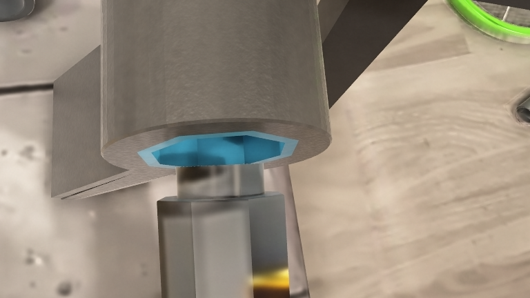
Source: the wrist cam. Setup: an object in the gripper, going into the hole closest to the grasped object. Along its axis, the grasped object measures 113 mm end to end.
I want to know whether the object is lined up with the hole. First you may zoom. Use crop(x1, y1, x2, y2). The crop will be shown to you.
crop(100, 38, 360, 298)
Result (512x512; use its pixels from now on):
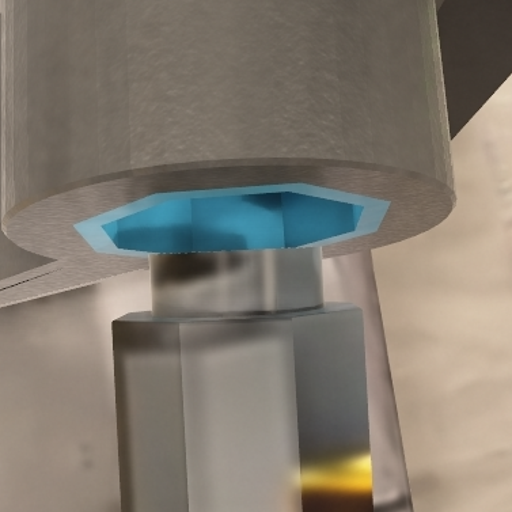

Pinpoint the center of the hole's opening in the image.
(234, 228)

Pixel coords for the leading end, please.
(235, 248)

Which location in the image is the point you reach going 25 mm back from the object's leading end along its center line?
(245, 448)

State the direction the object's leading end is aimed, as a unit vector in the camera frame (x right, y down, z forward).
[-0.05, -1.00, 0.01]

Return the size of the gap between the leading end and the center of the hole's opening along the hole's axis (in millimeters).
2.6 mm

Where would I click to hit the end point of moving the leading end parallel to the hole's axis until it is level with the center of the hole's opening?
(234, 228)

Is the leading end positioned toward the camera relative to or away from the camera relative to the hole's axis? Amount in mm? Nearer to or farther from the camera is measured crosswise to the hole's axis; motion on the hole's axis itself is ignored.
Away, 0.1 mm

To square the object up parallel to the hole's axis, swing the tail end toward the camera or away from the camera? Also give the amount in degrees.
Toward, 13 degrees

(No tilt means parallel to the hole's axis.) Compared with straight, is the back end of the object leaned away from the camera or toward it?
Away from the camera

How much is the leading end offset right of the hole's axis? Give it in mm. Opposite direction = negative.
-0.1
